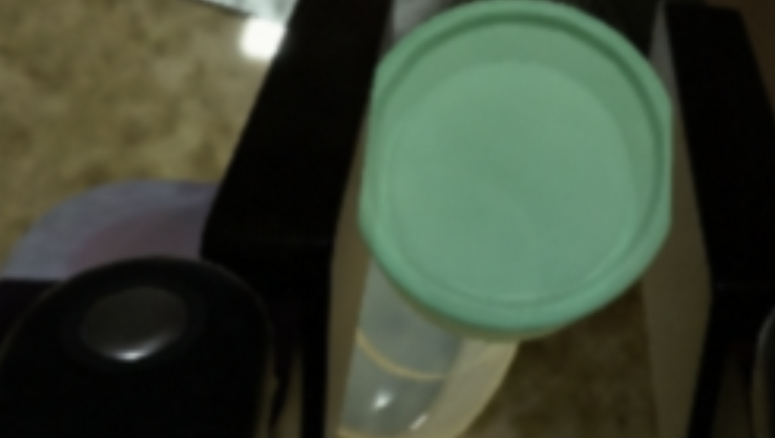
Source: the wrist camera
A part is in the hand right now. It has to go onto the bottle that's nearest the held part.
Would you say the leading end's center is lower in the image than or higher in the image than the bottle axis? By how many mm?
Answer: 4.7 mm higher
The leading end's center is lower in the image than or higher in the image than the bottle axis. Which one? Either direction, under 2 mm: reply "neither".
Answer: higher
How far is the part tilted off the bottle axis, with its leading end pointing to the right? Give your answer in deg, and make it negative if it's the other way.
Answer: 6
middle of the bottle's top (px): (440, 279)
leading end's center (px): (503, 201)
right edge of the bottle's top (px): (530, 282)
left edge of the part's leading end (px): (365, 198)
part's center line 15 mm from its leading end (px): (513, 168)
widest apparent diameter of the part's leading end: 273 px
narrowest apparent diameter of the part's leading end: 270 px
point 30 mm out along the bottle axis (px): (481, 238)
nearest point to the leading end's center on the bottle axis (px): (467, 253)
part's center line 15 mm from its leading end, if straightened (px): (534, 167)
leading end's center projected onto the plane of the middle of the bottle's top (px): (471, 235)
